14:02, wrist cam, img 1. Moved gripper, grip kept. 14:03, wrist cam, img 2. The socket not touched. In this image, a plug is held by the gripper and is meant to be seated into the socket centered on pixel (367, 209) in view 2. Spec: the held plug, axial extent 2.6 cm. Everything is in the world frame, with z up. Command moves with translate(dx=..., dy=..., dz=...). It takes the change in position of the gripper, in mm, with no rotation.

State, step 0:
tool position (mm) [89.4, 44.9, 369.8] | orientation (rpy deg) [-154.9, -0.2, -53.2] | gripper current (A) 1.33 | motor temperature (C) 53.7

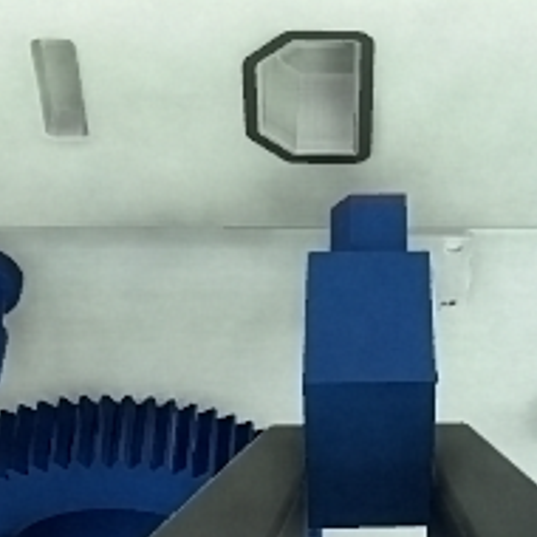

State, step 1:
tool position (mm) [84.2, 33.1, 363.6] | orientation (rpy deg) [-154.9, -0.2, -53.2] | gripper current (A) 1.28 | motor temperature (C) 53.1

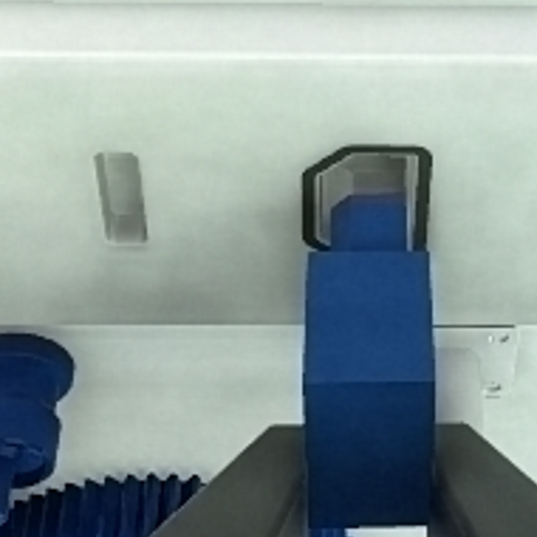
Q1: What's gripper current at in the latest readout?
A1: 1.28 A
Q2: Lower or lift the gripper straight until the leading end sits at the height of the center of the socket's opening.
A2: translate(dx=0.0, dy=0.0, dz=-6.4)
